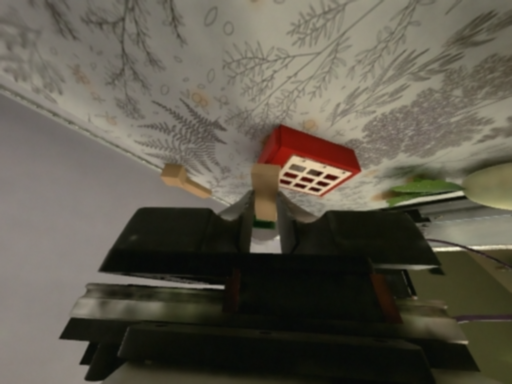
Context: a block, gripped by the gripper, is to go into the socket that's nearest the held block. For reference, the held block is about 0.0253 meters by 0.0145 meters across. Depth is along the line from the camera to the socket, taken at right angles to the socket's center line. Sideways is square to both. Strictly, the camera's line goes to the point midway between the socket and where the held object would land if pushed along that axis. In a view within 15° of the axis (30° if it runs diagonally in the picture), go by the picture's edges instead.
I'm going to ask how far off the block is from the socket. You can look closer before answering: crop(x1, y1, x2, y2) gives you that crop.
crop(210, 130, 320, 240)
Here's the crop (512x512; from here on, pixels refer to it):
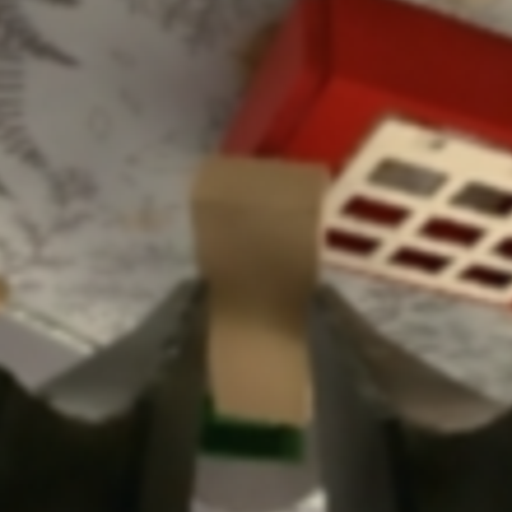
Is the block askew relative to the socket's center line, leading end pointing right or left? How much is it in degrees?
Right, 13°
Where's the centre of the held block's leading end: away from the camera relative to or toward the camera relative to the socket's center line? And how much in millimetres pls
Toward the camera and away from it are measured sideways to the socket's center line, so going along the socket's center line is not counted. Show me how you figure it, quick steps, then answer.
Leading end at (265, 398), socket at (249, 425)
Gap along the axis ≈ 36.9 mm
Pushed straight in, it lands at (248, 439)
Its miss has a component of 13.6 px toward the camera
Scale that way ≈ 2.99 px/mm
Offset = 13.6 / 2.99 = 4.5 mm
=> Toward, 4.5 mm
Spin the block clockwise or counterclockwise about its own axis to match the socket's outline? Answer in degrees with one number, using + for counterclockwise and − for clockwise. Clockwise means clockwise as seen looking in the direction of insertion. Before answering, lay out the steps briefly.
Across its leading end, its midline runs from (219, 391) to (311, 405)
Matched to the socket, that would run from (218, 398) to (312, 398)
So it's rolled about 10° clockwise
=> 10
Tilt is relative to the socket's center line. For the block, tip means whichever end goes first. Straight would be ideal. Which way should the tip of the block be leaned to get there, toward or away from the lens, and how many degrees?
Away from the lens, 9°
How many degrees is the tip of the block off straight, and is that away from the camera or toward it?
9°, toward the camera
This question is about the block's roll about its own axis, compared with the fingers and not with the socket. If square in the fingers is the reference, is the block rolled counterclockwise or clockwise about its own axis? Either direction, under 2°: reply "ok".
Clockwise
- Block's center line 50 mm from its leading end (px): (261, 271)
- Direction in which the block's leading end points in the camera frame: [0.07, 0.67, 0.74]
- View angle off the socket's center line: 20°
